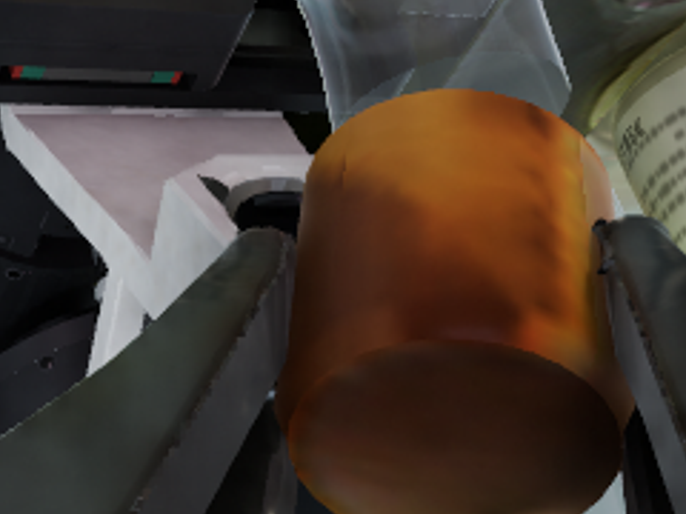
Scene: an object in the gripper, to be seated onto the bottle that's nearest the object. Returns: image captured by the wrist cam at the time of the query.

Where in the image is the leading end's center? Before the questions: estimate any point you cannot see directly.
(456, 207)
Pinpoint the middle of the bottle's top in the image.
(454, 118)
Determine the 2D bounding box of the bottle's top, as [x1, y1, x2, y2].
[336, 51, 570, 178]
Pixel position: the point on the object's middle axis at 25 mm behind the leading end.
(455, 414)
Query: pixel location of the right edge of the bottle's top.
(571, 86)
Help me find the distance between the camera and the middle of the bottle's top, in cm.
15.2 cm
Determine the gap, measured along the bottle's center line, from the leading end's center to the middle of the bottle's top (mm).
9.9 mm
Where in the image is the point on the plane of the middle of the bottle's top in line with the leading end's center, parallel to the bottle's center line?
(434, 123)
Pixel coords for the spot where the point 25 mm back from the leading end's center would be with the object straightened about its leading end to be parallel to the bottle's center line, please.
(522, 451)
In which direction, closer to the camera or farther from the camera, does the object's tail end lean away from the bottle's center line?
closer
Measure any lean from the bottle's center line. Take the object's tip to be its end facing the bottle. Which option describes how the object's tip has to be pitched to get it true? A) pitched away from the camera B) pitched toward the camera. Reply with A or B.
B
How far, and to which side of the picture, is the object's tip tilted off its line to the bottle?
11° to the right
